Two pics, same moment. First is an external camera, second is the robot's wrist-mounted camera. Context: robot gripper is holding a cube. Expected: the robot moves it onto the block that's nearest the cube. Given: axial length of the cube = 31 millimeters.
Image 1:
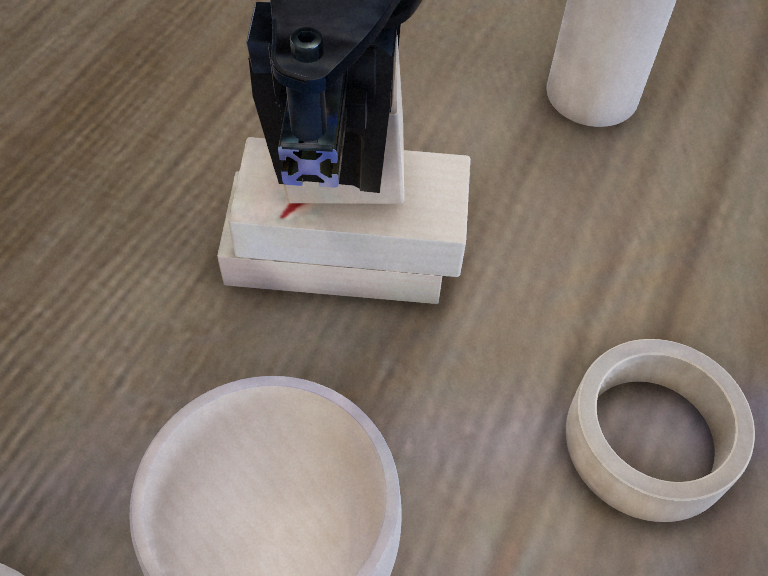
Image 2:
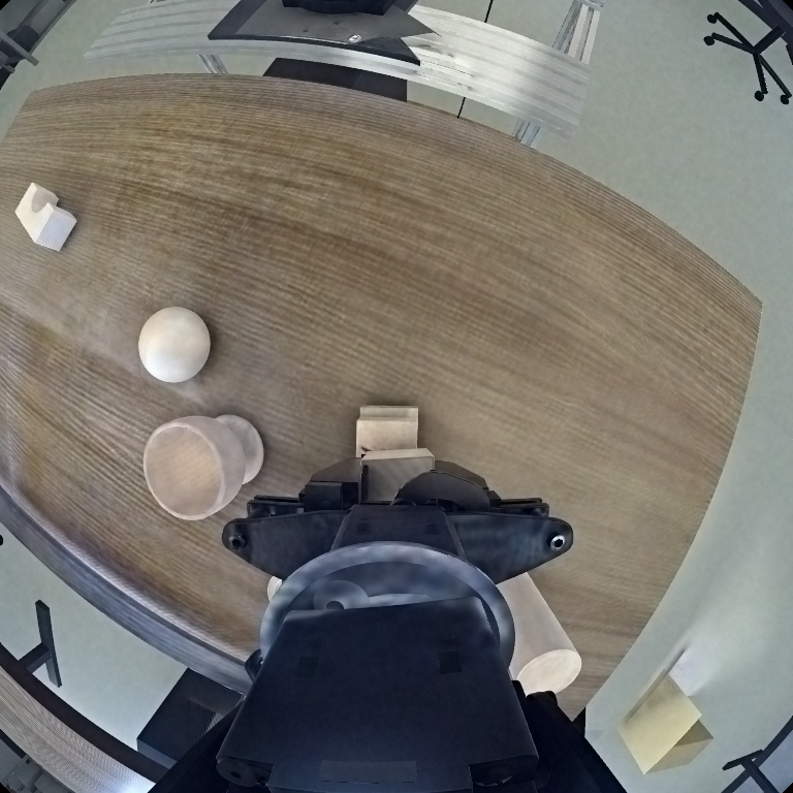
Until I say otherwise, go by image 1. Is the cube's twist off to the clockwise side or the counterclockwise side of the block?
counterclockwise
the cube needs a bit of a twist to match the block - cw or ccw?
cw
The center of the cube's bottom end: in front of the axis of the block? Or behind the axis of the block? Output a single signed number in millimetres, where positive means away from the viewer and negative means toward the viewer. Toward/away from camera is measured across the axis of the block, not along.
5.7
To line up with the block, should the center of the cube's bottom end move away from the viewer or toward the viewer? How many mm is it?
Toward, 5.7 mm
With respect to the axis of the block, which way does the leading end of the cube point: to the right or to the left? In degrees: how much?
Right, 5°
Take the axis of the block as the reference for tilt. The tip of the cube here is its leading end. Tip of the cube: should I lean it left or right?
Left.
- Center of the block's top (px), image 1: (352,187)
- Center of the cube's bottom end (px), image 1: (346,161)
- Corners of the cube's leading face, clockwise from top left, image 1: (294,120), (407,119), (403,204), (282,205)
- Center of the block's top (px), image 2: (385,482)
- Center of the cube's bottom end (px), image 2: (397,480)
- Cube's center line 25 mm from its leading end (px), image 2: (396,491)
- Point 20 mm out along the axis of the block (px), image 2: (383,494)
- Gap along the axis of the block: 3.5 mm
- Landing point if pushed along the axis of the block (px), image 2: (397,478)
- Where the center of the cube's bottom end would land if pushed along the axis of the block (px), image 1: (346,170)
